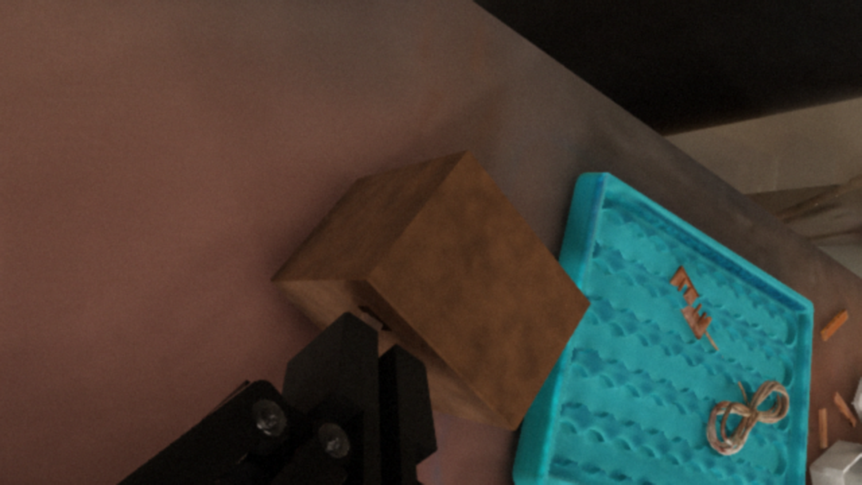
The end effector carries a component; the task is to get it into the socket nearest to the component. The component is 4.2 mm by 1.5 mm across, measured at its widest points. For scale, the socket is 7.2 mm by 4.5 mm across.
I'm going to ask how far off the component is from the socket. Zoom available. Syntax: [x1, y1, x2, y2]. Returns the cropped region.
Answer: [310, 240, 450, 380]
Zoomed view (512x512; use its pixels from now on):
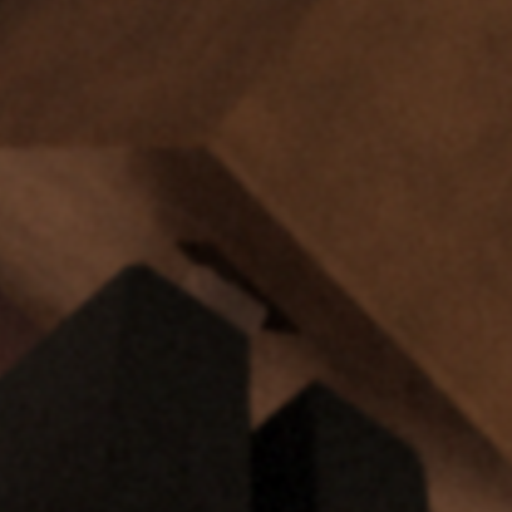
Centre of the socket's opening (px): (236, 287)
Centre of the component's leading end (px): (231, 286)
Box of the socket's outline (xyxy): [169, 240, 304, 335]
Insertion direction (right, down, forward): [0.55, -0.72, 0.43]
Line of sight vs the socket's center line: 73°
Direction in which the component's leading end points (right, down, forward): [0.44, -0.80, 0.41]
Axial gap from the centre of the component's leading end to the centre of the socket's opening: 1.1 mm
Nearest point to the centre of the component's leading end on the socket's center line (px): (224, 303)
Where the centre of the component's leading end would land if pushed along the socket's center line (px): (244, 270)
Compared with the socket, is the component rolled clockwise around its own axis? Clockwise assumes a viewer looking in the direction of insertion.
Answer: No
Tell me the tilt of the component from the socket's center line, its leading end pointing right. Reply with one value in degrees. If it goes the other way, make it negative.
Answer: -8
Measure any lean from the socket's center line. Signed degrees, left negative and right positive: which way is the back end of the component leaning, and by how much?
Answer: +8°
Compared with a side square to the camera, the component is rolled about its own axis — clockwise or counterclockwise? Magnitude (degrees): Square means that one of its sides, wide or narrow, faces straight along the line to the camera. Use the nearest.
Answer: Clockwise, 17°
